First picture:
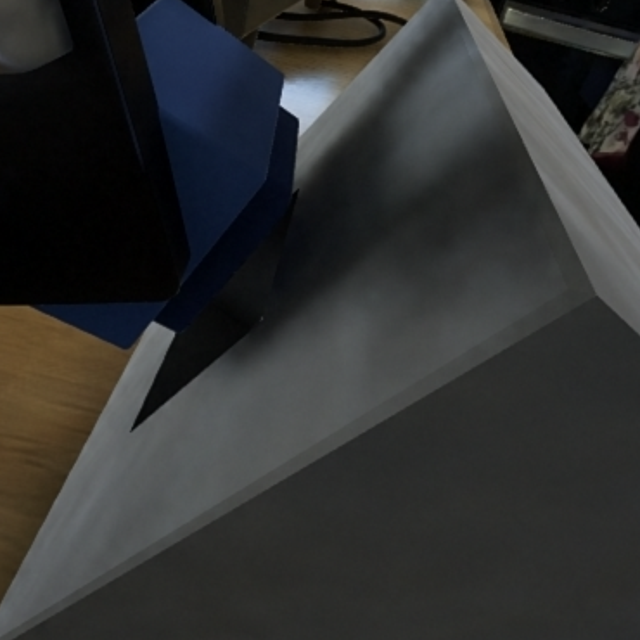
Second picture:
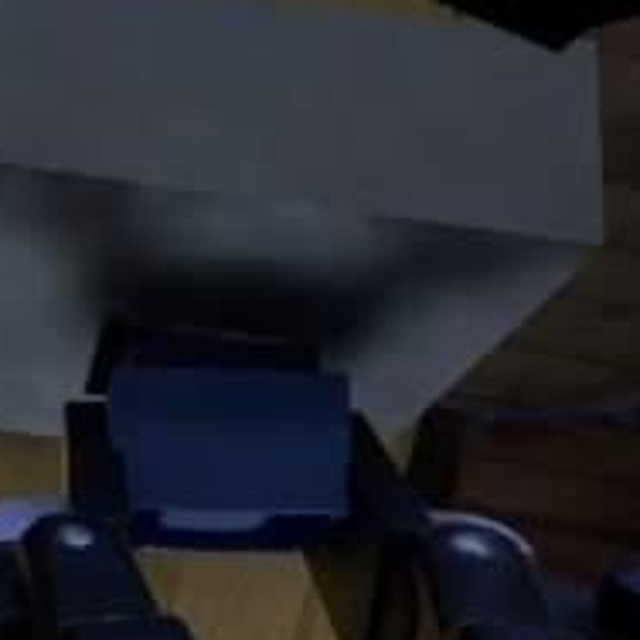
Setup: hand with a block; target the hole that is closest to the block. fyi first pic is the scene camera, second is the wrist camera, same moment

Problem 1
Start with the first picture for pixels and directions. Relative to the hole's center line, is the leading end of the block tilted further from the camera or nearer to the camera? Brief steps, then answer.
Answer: If it were straight, the block would be seen about 80° from end-on
It's seen about 78° from end-on
Its tail end leans 80 - 78 = 2° nearer to the camera, so its leading end points further from the camera
Answer: Further

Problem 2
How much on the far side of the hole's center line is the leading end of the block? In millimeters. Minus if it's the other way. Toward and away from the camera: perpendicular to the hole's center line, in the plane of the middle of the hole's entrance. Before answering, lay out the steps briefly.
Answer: The first picture: leading end at (242, 221), hole at (219, 302)
The second picture: leading end at (213, 372), hole at (194, 370)
Let g be the gap along the axis, d the offset away from the first picture's camera, and s the offset downward in the first picture
s ≈ -11.6 mm
In the first picture it looks 3.9 mm out along the axis: 0.97 g + 0.23 d + 0.02 s = 3.9
In the second picture it looks 2.8 mm across the axis (right is positive): -0.87 d + 0.5 s = 2.8
Solving: g = 6.6 mm, d = -9.9 mm
Answer: -9.9

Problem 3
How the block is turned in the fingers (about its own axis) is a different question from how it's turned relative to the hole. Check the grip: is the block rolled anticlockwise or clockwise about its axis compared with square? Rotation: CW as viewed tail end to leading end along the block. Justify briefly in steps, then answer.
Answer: Across its leading end, its midline runs from (194, 279) to (298, 153)
Square in the fingers, that would run from (195, 277) to (297, 154)
So it's rolled about 2° anticlockwise
Answer: Anticlockwise

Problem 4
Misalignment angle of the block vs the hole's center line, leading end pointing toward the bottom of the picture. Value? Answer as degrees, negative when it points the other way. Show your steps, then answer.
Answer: Leading end at (242, 221)
10 mm back along its center line: (178, 182)
If it were straight, that would be at (182, 176)
The difference has a component of 7.5 px toward the bottom of the picture
At about 7.51 px/mm, that's 7.5 / 7.51 = 1.0 mm
Its tail end leans asin(1.0 / 10) = 6° that way, so its leading end points toward the top of the picture
Answer: -6

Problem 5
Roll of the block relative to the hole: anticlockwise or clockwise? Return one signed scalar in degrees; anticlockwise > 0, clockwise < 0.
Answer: 3

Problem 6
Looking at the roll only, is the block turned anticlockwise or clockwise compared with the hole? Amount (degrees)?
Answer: 3 degrees anticlockwise

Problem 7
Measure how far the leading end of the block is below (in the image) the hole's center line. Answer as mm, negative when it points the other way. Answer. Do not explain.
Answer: -11.6

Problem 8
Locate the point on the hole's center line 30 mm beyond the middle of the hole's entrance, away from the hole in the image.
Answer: (45, 185)

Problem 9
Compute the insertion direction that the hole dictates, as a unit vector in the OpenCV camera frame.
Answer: [0.75, 0.58, 0.32]

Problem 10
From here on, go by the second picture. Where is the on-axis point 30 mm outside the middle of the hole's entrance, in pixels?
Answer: (180, 551)

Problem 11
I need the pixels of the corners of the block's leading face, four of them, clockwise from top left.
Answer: (129, 338), (325, 344), (284, 402), (116, 397)

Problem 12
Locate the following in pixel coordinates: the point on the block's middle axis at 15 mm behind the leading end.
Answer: (213, 472)

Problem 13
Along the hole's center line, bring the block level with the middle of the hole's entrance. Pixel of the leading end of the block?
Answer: (216, 331)

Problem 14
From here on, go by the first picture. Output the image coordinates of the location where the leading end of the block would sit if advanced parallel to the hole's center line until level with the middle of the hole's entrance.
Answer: (278, 248)
